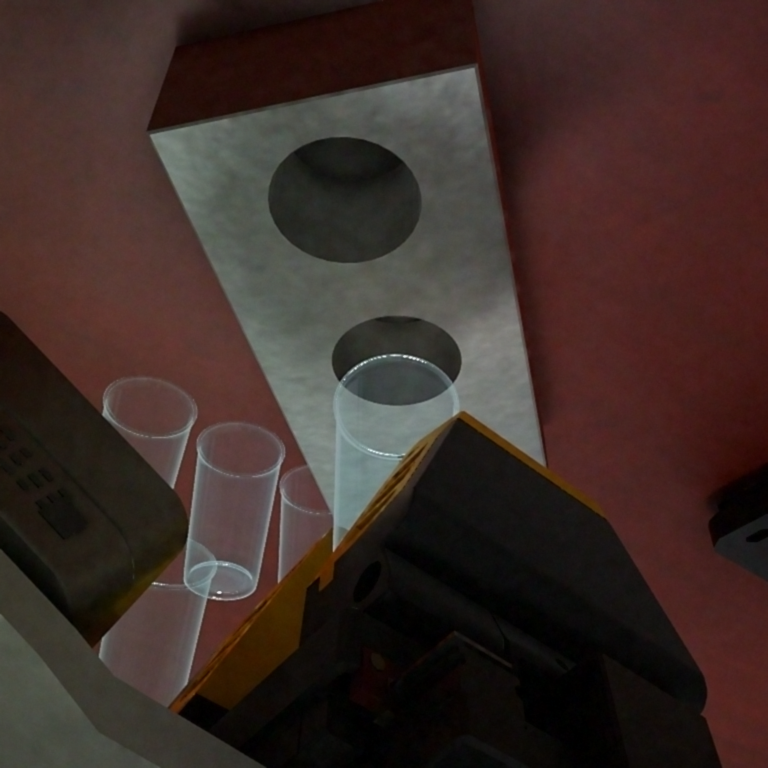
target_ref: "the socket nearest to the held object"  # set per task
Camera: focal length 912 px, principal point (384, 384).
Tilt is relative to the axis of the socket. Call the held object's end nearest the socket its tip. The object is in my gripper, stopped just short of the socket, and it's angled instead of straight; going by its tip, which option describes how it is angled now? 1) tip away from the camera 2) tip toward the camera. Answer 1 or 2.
1
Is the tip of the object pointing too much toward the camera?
No
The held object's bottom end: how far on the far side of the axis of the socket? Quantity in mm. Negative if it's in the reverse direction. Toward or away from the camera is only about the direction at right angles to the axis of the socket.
-0.2
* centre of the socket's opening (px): (396, 363)
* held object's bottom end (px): (396, 406)
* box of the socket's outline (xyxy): [331, 315, 461, 405]
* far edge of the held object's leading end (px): (395, 456)
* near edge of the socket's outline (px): (397, 315)
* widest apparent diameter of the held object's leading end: 126 px
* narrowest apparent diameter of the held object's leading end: 103 px
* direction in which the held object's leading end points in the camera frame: [0.03, -0.55, 0.84]
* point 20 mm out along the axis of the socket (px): (395, 420)
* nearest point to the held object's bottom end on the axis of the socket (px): (396, 407)
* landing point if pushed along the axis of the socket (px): (396, 362)
